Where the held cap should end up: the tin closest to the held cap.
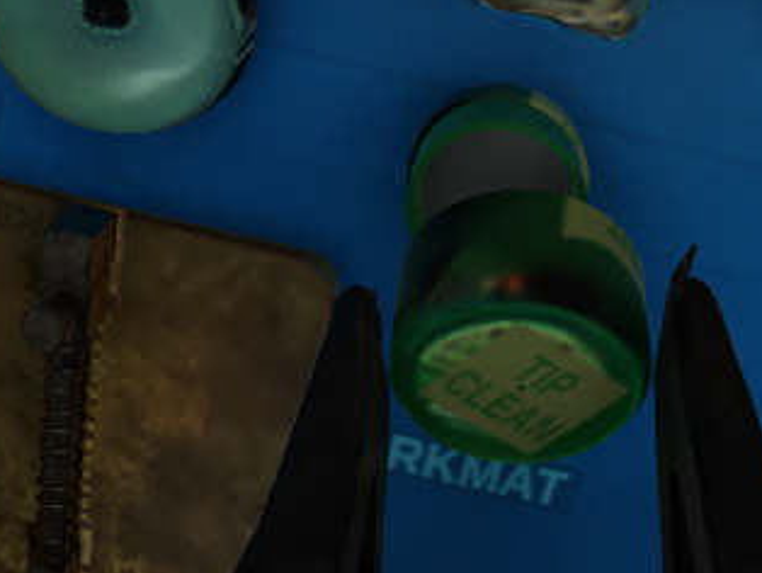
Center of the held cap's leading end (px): (520, 286)
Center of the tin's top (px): (496, 209)
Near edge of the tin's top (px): (497, 118)
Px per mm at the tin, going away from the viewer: 6.7
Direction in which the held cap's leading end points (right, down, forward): [-0.02, -0.58, 0.81]
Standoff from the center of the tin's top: 26.6 mm
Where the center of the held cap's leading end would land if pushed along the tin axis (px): (519, 219)
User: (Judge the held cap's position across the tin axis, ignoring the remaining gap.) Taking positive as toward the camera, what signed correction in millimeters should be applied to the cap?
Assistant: +1.5 mm
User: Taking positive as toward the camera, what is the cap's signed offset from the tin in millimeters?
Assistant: -1.5 mm
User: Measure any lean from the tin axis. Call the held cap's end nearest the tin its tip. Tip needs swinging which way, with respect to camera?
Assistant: Away from the camera.
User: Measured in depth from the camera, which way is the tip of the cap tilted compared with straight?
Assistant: Toward the camera
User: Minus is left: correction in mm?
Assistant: -3.3 mm
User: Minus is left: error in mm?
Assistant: 3.3 mm
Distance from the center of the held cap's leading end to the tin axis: 3.6 mm
